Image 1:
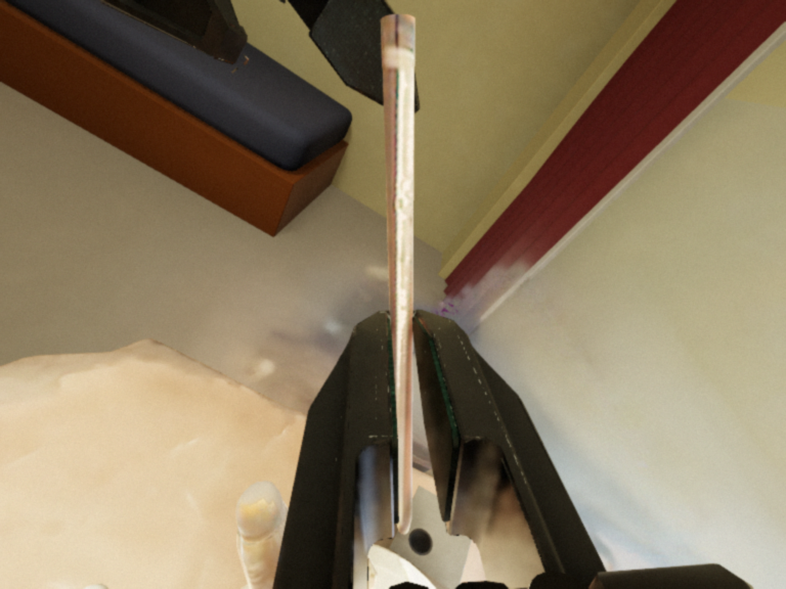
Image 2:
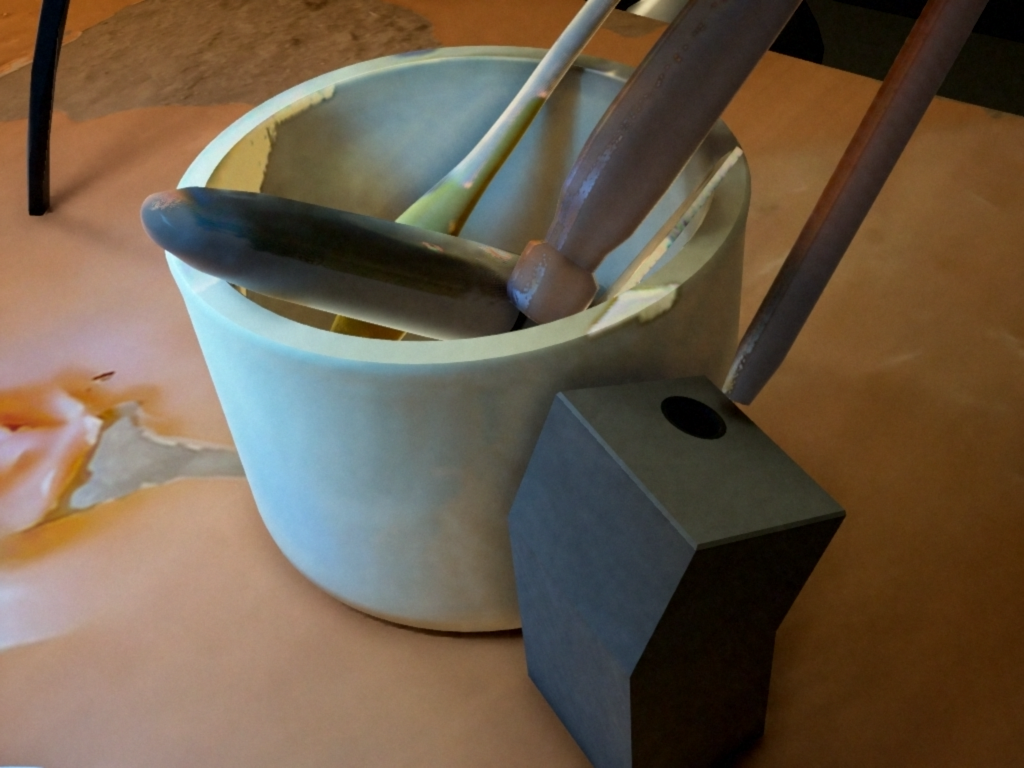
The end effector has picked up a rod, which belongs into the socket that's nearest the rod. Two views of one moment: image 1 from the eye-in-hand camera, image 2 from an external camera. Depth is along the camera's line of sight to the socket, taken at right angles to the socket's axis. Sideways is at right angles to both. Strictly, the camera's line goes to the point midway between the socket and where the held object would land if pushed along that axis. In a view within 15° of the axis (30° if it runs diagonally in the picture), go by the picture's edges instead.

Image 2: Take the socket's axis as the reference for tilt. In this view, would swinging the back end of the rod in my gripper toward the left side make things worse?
No
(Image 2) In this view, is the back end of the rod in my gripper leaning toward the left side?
No
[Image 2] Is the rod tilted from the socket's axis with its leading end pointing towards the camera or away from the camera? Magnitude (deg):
11 degrees towards
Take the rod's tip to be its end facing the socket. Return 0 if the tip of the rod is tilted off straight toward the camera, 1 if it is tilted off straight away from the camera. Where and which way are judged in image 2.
0
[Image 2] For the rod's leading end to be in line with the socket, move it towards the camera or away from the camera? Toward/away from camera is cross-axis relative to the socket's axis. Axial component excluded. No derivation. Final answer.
towards
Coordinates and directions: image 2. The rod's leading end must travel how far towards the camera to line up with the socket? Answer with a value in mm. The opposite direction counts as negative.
7.0
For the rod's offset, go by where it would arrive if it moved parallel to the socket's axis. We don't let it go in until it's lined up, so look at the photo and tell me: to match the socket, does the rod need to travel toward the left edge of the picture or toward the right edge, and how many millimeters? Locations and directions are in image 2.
Toward the left edge, 4.3 mm
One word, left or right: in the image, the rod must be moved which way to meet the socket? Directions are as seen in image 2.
left
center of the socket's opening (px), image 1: x=420, y=541
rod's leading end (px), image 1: x=403, y=528
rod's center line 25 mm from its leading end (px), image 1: x=403, y=489
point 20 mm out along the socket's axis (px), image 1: x=431, y=512
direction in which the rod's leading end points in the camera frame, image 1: [0.02, 0.91, 0.42]
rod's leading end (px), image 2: x=736, y=396
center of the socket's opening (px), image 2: x=693, y=417
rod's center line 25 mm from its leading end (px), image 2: x=818, y=249
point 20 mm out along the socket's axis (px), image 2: x=748, y=303
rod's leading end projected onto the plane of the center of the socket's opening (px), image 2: x=730, y=409
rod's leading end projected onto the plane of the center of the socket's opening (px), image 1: x=402, y=531
